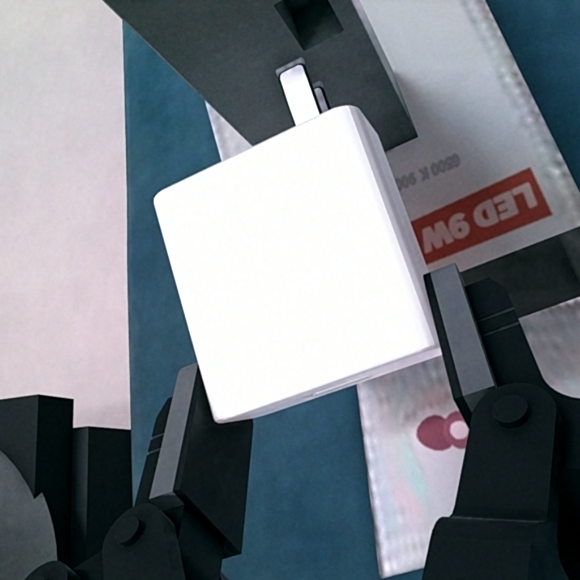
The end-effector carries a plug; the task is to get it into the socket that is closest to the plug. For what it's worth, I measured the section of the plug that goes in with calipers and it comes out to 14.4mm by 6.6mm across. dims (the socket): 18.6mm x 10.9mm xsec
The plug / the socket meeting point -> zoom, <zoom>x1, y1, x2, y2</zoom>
<zoom>110, 0, 450, 340</zoom>
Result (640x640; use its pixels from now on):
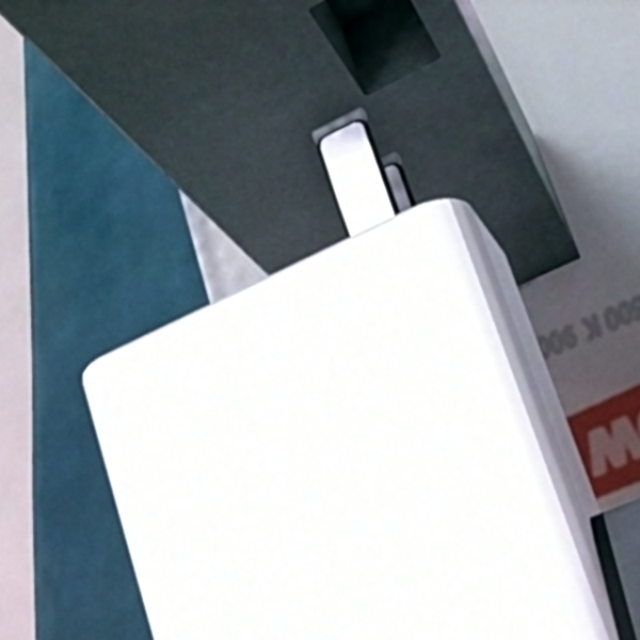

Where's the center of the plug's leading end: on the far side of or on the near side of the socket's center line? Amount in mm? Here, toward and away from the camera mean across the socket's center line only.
far side, 1.6 mm

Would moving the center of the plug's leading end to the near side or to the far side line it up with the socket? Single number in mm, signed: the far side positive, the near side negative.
-1.6

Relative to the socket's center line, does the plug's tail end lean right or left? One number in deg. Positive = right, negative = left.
0.8

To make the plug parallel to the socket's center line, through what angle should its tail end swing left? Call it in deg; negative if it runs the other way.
0.8

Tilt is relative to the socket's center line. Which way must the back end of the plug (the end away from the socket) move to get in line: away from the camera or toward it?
Toward it

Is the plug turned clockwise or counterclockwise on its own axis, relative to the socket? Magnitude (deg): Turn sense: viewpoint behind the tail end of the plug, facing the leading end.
counterclockwise, 0.5°

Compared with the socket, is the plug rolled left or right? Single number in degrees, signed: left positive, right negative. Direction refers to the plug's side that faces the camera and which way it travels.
0.5

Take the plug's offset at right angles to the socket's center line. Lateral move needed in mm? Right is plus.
6.6 mm

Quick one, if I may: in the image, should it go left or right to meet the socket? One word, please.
right
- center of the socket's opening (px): (377, 34)
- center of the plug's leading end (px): (356, 142)
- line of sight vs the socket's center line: 49.6°
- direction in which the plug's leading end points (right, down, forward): [-0.30, -0.93, 0.23]

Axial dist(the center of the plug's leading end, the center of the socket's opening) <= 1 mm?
no
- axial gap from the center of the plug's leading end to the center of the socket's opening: 12.4 mm
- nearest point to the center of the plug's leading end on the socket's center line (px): (405, 114)
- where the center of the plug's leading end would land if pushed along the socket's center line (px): (330, 62)
